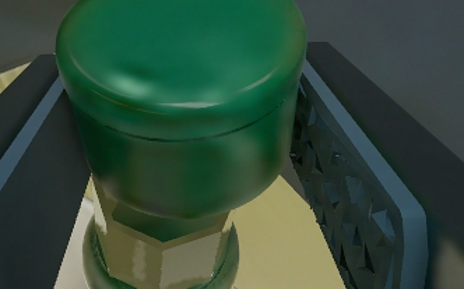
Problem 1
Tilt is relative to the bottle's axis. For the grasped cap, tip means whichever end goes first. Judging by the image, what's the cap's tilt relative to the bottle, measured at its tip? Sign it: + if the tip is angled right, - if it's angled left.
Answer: 7°
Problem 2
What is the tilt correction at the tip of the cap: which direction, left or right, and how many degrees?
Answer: Left, 7°
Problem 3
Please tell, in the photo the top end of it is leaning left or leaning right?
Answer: left
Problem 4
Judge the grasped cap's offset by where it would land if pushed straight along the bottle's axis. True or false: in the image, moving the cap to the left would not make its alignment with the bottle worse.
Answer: True
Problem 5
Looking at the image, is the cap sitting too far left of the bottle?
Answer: No
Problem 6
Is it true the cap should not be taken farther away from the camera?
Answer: No
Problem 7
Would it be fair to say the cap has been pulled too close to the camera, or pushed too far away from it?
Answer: pulled
